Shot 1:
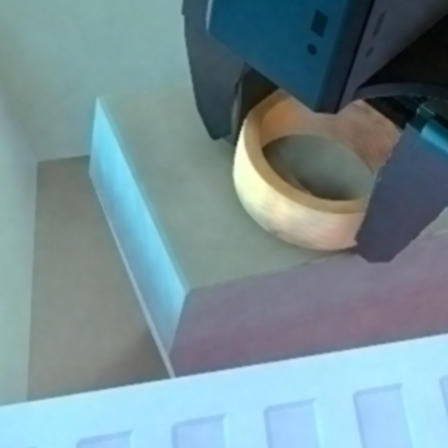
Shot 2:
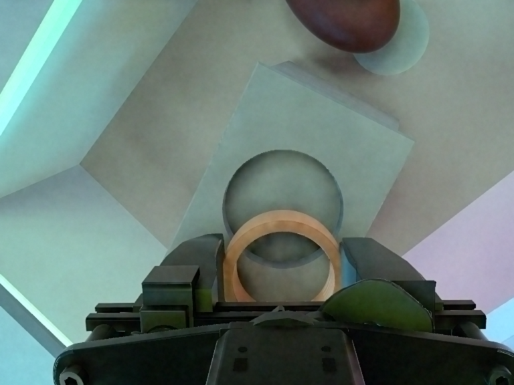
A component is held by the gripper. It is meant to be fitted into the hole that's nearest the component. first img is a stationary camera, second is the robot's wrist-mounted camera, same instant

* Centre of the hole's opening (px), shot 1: (357, 152)
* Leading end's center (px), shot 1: (314, 184)
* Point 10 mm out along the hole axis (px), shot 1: (368, 126)
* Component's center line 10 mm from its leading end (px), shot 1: (323, 158)
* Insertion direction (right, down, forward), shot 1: [-0.36, 0.57, 0.74]
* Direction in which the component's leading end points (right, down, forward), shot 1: [-0.33, 0.54, 0.77]
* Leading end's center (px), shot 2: (282, 265)
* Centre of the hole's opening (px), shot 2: (282, 210)
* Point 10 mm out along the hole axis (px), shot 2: (283, 215)
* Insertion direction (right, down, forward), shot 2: [0.04, -0.14, 0.99]
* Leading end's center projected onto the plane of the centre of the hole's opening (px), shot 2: (282, 264)
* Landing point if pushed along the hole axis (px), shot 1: (313, 188)
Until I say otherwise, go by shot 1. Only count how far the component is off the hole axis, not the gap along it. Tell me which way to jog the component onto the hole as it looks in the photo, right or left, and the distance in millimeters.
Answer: Right, 6.9 millimeters
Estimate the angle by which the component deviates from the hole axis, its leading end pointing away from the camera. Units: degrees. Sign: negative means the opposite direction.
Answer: 3
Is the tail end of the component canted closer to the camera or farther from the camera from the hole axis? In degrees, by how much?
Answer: 3 deg closer
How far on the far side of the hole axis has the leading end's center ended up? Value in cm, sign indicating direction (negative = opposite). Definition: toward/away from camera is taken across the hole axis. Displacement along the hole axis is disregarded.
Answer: -1.79
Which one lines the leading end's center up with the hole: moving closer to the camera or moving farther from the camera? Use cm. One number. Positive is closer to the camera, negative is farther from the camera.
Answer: -1.79
